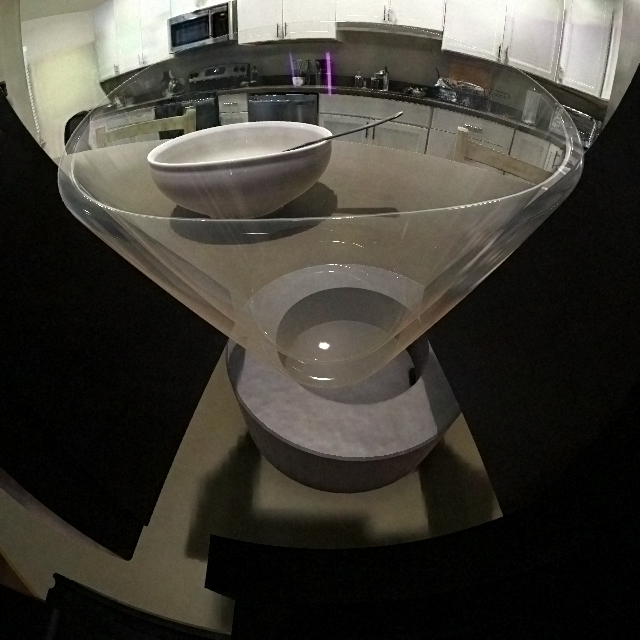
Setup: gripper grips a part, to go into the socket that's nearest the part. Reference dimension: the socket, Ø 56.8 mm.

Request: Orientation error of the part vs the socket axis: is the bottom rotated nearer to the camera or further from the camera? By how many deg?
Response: 18° further

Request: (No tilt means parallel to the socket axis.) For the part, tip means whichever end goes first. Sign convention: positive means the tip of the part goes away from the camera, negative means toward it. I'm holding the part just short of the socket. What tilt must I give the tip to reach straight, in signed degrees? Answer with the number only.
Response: -18

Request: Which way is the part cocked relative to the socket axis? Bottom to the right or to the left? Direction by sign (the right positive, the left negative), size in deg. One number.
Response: 1

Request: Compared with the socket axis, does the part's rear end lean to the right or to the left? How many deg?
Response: 1° left

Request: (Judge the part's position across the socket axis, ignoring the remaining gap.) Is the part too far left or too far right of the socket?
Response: left

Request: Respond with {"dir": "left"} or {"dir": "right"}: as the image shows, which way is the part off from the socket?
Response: {"dir": "left"}

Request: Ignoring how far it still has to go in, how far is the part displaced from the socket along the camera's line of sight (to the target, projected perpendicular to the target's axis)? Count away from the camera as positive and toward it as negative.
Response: -1.2 mm

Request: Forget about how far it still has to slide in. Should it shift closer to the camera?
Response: No
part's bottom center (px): (328,318)
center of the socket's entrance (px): (353,336)
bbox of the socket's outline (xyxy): [275, 287, 429, 404]
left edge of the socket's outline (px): (277,328)
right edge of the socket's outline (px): (428,343)
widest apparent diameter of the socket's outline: 154 px
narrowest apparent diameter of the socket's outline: 116 px
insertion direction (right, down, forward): [-0.02, 0.71, 0.71]
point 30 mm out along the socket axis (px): (363,269)
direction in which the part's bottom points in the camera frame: [0.04, 0.45, 0.89]
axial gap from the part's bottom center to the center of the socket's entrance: 9.0 mm
